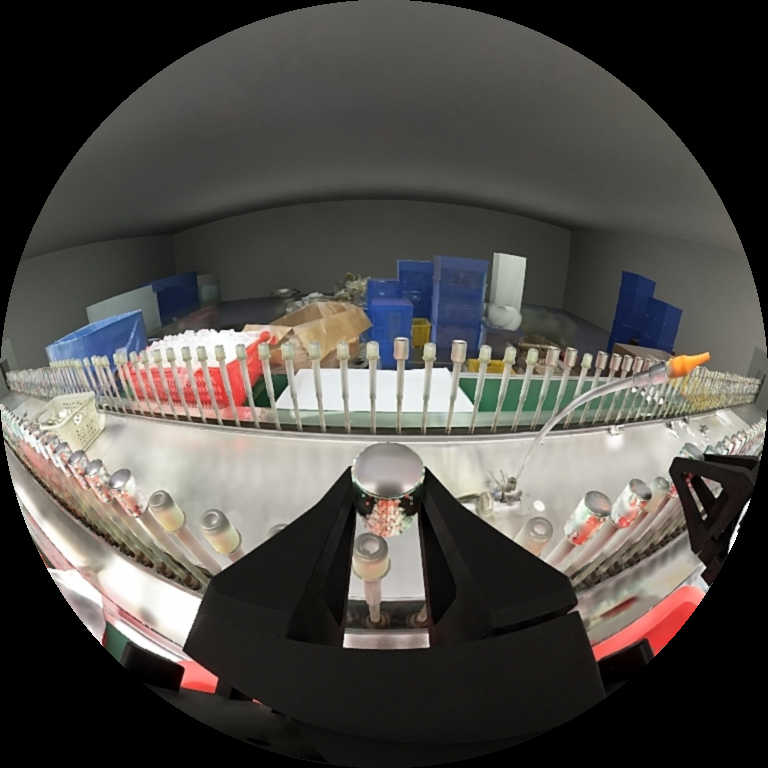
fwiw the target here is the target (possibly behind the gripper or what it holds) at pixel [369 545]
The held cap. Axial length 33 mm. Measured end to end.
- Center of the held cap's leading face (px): (386, 510)
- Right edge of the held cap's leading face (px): (416, 509)
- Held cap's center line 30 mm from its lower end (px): (388, 470)
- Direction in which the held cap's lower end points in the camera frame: [-0.01, 0.82, 0.57]
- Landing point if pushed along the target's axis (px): (385, 545)
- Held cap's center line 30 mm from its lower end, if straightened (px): (388, 463)
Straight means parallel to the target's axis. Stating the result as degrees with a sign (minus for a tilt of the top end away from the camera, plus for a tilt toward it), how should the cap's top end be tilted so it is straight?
-7°
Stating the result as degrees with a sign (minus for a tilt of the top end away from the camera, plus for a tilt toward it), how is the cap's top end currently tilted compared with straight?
+7°
